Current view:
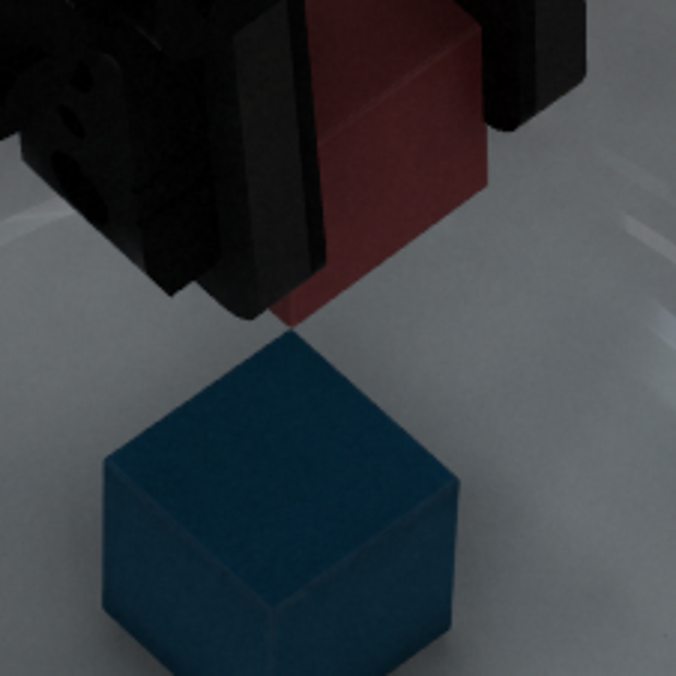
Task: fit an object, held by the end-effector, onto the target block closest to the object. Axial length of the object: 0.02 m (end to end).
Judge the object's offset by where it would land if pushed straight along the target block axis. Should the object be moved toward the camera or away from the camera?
toward the camera
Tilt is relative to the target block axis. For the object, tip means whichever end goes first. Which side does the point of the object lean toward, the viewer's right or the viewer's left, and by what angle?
The viewer's right, 3°
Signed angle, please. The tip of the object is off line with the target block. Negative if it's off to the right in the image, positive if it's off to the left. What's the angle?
-3°
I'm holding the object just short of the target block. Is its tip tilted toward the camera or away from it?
Away from the camera.
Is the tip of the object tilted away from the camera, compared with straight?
Yes
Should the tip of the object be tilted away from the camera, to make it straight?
No
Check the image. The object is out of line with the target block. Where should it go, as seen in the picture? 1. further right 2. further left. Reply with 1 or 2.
2
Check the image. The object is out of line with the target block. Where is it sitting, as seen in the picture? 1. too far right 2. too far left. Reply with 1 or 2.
1
